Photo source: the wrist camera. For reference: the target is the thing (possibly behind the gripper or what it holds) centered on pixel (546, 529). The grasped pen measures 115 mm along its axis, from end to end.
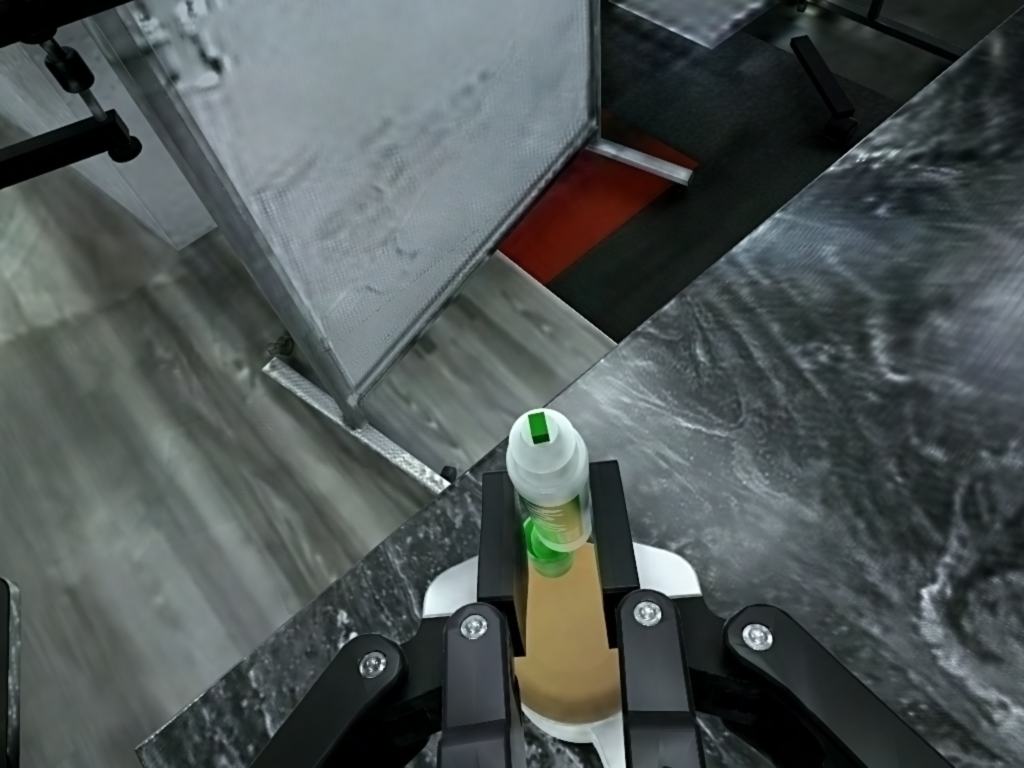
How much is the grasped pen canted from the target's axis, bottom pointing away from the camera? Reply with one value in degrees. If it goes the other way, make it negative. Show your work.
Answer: If it were straight, the grasped pen would be seen about 20° from end-on
It's seen about 8° from end-on
Its rear end leans 20 - 8 = 12° nearer to the camera, so its bottom points further from the camera
So: 12
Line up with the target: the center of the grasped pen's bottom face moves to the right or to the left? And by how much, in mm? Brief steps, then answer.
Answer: Bottom at (563, 522), target at (546, 529)
Gap along the axis ≈ 3.5 mm
Pushed straight on, it lands at (564, 526)
Its miss has a component of 18.2 px to the right
Scale that way ≈ 3.08 px/mm
Offset = 18.2 / 3.08 = 5.9 mm
So: 5.9 mm left
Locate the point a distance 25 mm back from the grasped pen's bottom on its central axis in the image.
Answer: (560, 510)
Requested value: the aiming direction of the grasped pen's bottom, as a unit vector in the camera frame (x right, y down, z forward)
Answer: [0.11, 0.33, 0.94]
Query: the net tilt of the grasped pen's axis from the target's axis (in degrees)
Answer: 12
